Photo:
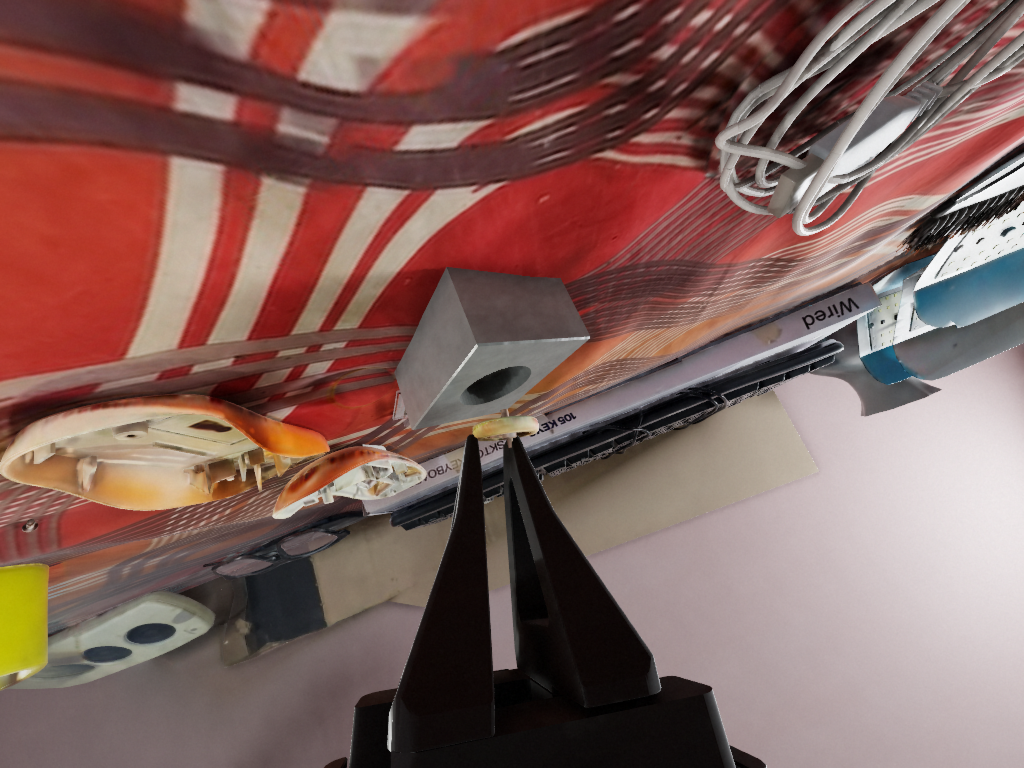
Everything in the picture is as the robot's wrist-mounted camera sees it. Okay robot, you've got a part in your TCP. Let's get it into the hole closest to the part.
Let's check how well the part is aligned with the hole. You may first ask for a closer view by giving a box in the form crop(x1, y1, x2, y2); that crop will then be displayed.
crop(440, 340, 570, 470)
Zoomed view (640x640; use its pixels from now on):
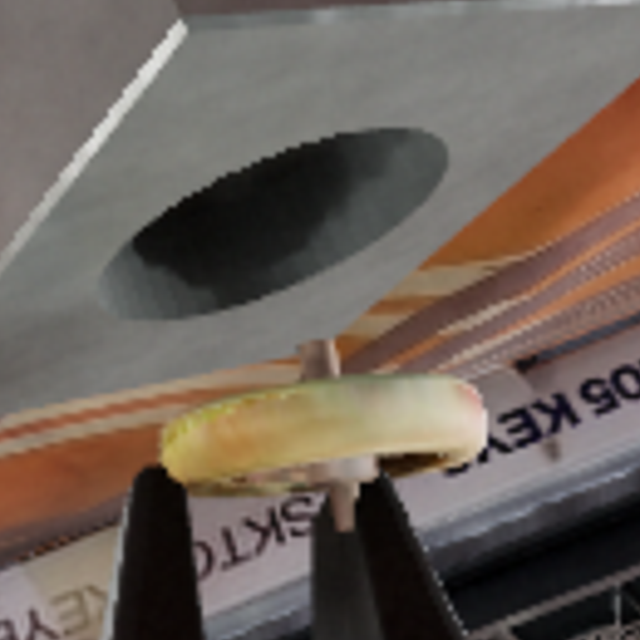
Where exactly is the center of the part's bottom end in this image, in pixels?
[316, 343]
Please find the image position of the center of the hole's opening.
[274, 231]
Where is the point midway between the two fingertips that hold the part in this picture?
[249, 490]
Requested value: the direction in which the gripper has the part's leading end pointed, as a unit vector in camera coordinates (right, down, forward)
[-0.12, -0.96, 0.24]
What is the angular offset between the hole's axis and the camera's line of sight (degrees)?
71.6°
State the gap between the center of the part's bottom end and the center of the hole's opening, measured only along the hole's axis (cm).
0.65 cm
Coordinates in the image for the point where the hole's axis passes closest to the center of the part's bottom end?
[307, 313]
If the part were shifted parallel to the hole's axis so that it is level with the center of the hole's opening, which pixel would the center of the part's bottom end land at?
[285, 265]
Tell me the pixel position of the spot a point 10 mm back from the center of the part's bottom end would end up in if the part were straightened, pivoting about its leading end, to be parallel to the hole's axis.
[364, 465]
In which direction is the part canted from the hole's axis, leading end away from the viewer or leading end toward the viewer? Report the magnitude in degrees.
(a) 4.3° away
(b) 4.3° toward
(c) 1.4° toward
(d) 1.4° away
b
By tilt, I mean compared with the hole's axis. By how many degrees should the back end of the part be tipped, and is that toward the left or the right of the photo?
14.7°, toward the right.
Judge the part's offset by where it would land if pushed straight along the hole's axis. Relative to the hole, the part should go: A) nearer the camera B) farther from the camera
A
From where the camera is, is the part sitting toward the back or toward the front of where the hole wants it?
back
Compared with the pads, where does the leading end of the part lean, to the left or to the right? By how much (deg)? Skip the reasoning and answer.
Left, 4.6°
